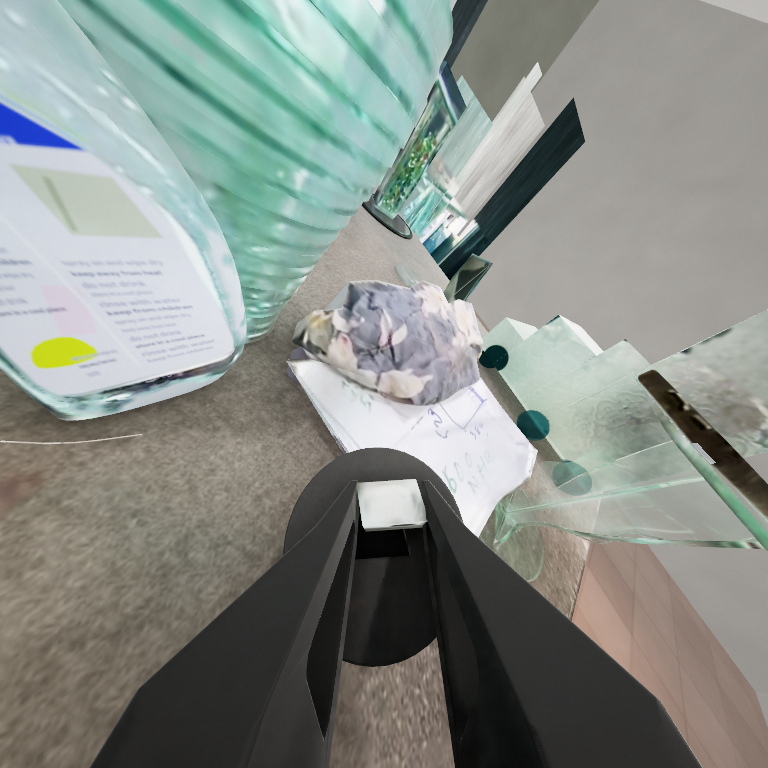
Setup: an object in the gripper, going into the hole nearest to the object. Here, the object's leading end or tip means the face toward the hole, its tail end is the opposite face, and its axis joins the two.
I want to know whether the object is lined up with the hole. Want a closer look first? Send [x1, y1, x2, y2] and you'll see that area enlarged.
[300, 430, 470, 600]
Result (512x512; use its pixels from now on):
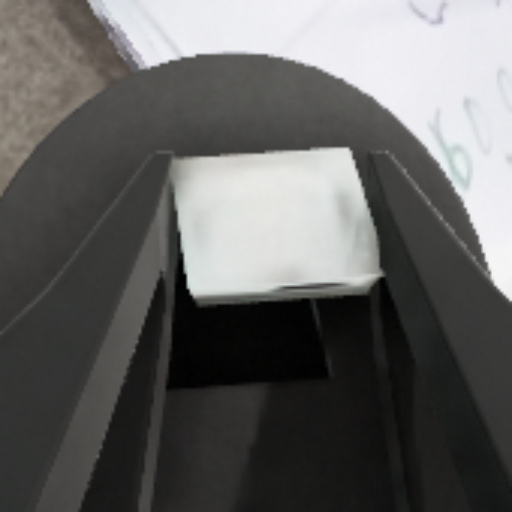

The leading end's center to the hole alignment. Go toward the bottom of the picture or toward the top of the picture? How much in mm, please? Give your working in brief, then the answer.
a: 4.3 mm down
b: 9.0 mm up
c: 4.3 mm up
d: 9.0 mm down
Leading end at [273, 240], hole at [224, 311]
Gap along the axis ≈ 0.8 mm
Pushed straight in, it lands at [273, 241]
Its miss has a component of 70.3 px toward the top of the picture
Scale that way ≈ 7.84 px/mm
Offset = 70.3 / 7.84 = 9.0 mm
Answer: d

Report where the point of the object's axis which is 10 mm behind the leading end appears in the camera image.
[274, 226]

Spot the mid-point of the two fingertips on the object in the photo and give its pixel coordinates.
[270, 184]

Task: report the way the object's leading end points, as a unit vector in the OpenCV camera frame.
[0.01, 0.60, 0.80]

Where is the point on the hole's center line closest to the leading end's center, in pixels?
[224, 311]
